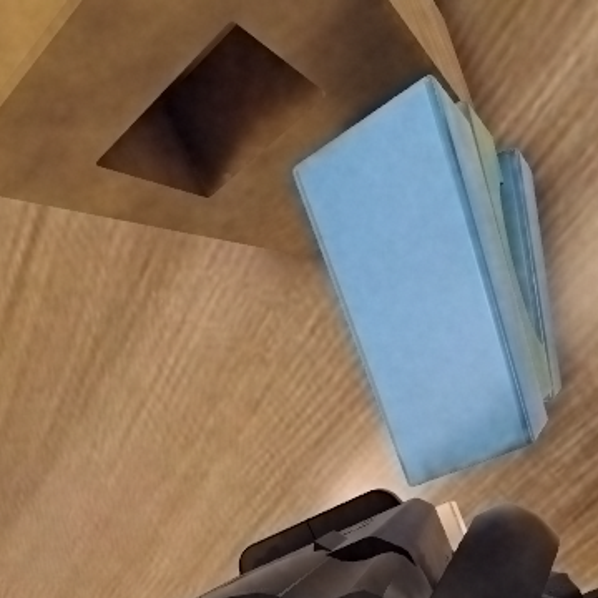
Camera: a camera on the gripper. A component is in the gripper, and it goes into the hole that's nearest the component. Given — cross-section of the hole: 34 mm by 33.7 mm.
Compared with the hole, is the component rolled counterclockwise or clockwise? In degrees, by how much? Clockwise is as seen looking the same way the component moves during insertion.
Clockwise, 17°
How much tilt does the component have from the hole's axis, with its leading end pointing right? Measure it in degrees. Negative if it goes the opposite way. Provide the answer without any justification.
+1
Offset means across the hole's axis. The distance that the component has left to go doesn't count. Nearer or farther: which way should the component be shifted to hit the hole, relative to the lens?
Farther
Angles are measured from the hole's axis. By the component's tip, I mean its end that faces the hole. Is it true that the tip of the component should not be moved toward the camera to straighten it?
No
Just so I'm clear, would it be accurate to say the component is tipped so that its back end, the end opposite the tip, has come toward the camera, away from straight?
Yes
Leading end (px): (394, 527)
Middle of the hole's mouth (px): (217, 127)
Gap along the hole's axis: 81 mm
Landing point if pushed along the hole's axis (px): (201, 128)
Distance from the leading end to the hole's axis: 4 mm
